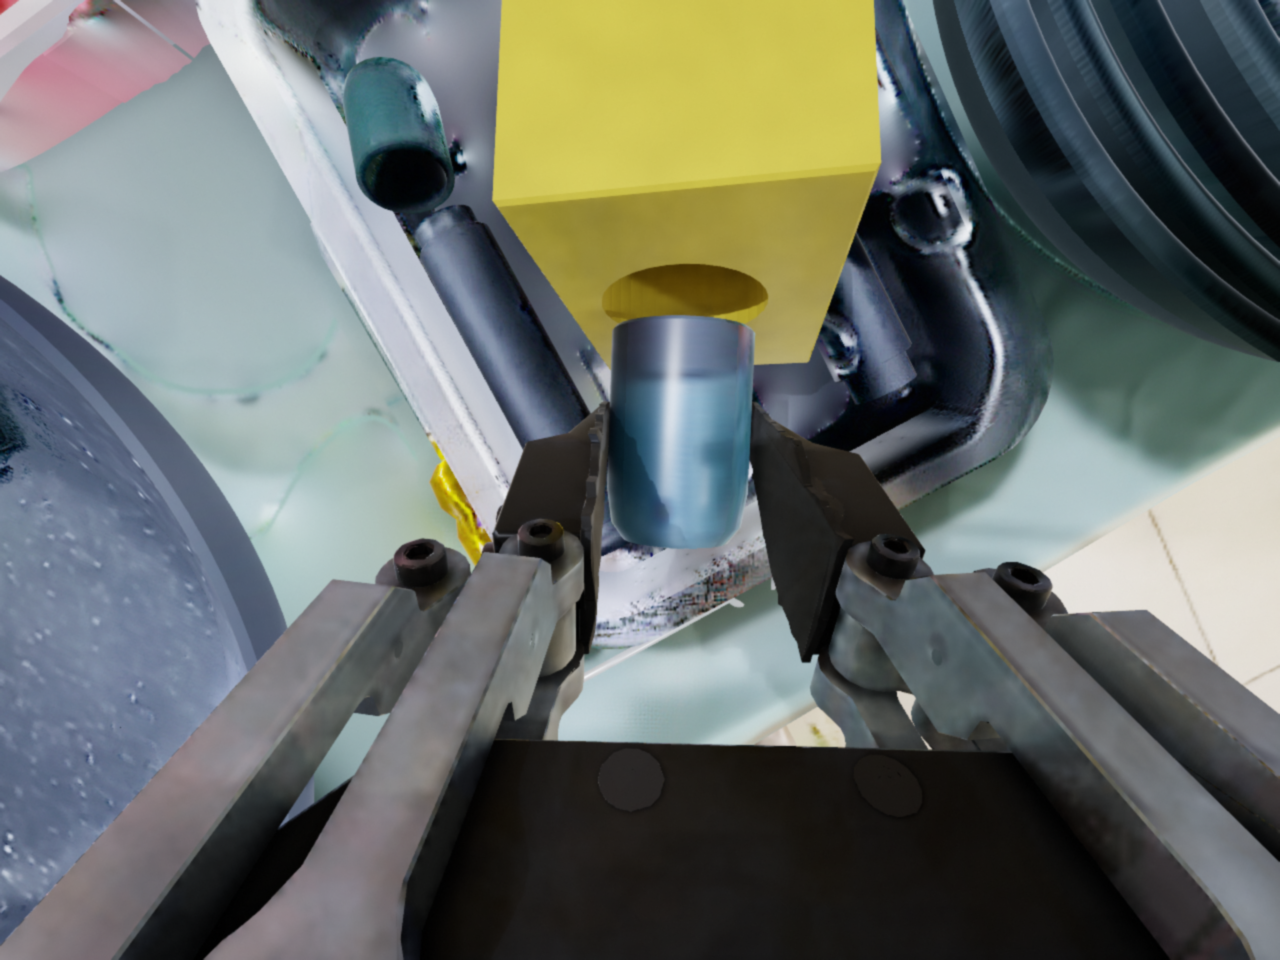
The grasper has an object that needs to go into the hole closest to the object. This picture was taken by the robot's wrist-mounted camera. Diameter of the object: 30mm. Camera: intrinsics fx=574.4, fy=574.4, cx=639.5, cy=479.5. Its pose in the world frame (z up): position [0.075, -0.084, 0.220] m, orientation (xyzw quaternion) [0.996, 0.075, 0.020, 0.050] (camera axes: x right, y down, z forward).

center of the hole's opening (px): (683, 305)
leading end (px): (683, 330)
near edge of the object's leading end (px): (682, 314)
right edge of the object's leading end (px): (755, 332)
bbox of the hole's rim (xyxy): [602, 263, 767, 336]
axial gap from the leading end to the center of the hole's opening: 6 mm
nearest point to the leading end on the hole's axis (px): (683, 331)
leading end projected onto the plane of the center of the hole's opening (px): (683, 304)
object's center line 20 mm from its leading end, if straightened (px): (683, 423)

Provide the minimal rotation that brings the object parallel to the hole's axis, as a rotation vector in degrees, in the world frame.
[-11, -1, 1]

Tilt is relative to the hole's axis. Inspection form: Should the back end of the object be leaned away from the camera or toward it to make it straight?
The back end should be leaned 11° toward the camera.

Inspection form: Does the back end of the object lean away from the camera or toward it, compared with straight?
The back end leans 11° away from the camera.

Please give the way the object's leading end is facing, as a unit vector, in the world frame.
[-0.11, 0.99, -0.04]

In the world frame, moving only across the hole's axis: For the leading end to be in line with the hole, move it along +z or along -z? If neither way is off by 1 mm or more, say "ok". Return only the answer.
ok
